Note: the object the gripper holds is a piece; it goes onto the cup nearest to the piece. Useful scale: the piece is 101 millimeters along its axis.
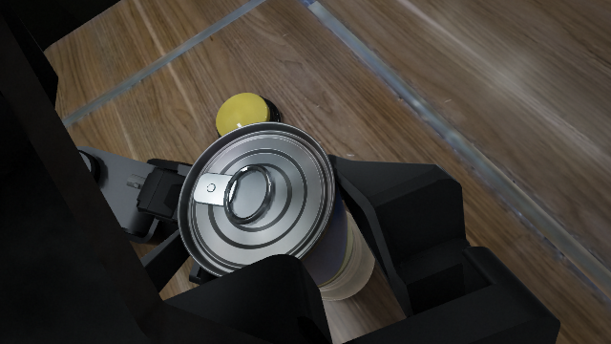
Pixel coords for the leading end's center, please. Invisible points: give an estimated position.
[308, 240]
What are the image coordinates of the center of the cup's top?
[313, 243]
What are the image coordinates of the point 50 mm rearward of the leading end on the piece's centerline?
[288, 223]
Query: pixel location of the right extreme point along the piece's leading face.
[353, 239]
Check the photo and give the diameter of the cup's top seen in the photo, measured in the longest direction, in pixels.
83 px
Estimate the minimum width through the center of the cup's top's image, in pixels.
78 px
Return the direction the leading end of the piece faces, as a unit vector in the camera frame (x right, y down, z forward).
[0.23, 0.41, 0.88]
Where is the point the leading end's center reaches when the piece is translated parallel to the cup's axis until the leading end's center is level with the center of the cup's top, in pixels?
[310, 241]
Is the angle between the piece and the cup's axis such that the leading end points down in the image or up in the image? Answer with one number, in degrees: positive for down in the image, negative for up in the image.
+5
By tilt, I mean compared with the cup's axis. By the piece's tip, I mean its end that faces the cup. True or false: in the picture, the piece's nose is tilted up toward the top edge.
False
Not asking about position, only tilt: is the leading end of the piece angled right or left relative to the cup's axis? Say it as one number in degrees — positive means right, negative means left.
+1
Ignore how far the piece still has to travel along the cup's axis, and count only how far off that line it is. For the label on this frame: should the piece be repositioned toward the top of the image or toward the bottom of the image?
Bottom
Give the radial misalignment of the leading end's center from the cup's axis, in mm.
3 mm
